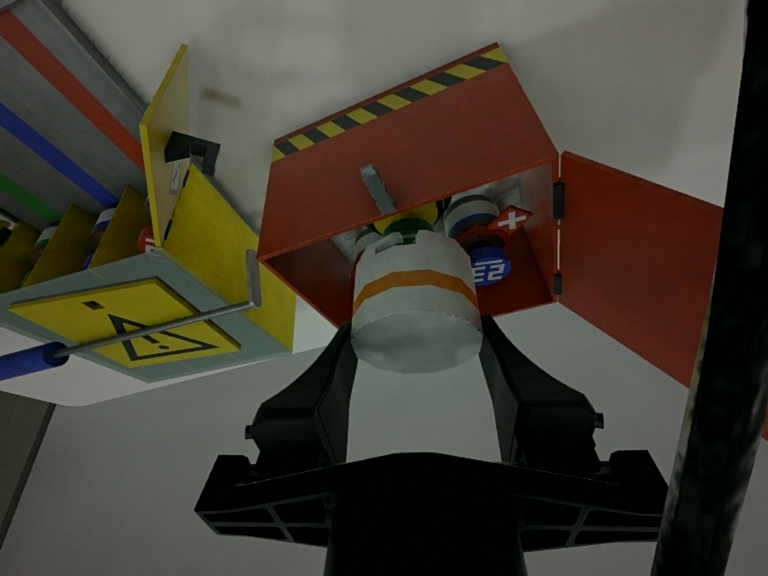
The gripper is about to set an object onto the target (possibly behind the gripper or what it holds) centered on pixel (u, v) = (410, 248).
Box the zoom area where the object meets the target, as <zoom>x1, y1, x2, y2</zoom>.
<zoom>300, 160, 510, 370</zoom>
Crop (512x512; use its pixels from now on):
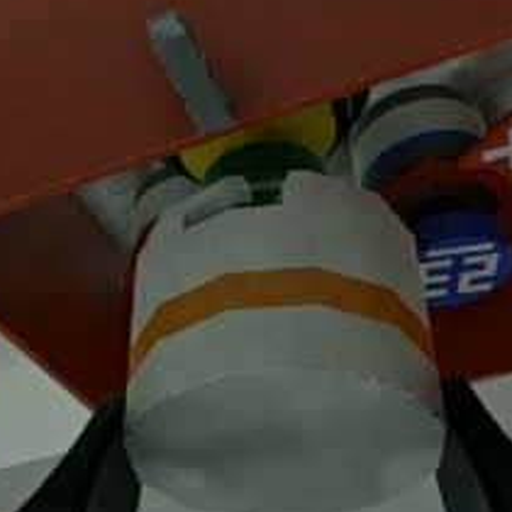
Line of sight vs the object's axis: 50 deg
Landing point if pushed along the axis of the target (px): [265, 203]
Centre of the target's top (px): [268, 215]
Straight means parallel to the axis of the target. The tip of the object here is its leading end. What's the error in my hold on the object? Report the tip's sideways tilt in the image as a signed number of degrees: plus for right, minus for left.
4°
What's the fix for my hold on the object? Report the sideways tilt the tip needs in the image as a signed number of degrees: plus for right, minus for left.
-4°
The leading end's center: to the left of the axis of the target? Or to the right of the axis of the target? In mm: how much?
0.2 mm left
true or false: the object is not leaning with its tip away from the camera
false
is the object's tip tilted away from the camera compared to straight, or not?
yes
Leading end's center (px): [275, 269]
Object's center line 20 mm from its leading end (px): [278, 340]
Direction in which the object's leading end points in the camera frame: [0.01, -0.80, 0.61]
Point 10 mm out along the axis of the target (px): [273, 247]
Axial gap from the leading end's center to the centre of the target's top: 20.5 mm
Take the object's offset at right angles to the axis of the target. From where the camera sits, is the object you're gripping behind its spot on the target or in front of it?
In front
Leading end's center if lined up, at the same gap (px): [278, 282]
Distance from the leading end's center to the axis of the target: 5.1 mm
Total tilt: 6 deg
